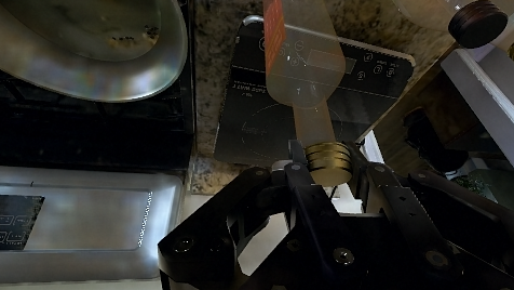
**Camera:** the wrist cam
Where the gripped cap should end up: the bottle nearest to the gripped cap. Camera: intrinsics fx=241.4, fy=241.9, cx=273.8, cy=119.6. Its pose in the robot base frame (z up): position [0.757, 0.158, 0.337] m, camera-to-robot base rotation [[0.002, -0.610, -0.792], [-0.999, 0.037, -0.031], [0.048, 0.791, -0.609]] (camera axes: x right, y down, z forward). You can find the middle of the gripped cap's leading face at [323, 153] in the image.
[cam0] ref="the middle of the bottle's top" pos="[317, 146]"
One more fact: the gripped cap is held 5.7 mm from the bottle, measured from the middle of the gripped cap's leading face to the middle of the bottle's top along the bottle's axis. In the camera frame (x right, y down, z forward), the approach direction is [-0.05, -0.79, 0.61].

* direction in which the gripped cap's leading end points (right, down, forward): [0.01, -0.82, 0.58]
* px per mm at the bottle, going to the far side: 0.8
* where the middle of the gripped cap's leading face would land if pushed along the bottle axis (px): [322, 145]
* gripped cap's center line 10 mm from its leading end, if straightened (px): [326, 167]
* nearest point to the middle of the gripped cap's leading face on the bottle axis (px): [318, 154]
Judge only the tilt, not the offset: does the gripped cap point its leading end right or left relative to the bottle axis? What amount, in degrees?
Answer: 4° right
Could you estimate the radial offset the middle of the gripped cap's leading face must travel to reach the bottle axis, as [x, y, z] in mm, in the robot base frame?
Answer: [-0.7, 3.4, 0.0]
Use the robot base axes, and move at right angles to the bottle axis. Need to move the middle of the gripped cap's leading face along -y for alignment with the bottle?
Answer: no
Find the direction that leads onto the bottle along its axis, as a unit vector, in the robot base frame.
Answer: [0.00, 0.00, -1.00]
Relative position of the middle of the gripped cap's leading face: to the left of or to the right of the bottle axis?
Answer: right
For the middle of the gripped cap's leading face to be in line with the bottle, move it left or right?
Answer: left
